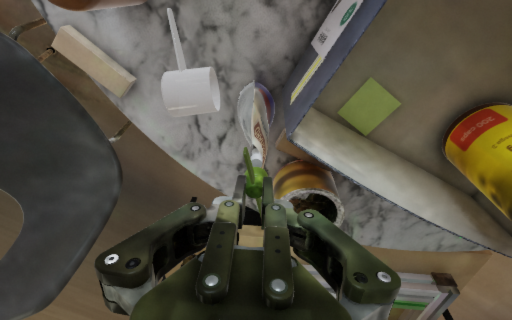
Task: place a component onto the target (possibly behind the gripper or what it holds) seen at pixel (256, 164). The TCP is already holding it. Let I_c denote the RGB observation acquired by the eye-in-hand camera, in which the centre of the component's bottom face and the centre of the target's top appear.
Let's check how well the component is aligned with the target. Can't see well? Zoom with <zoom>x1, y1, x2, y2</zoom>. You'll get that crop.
<zoom>210, 140, 310, 240</zoom>
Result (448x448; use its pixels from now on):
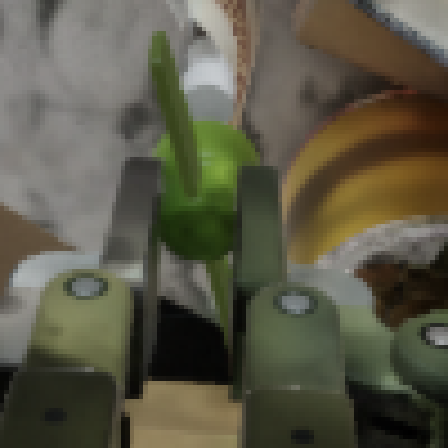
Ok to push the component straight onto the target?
Not yet. Shift the component 5 mm to the near side. Then guide it straight on.
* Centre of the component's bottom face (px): (206, 154)
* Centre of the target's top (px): (206, 107)
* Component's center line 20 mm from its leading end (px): (201, 233)
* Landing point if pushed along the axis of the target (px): (208, 129)
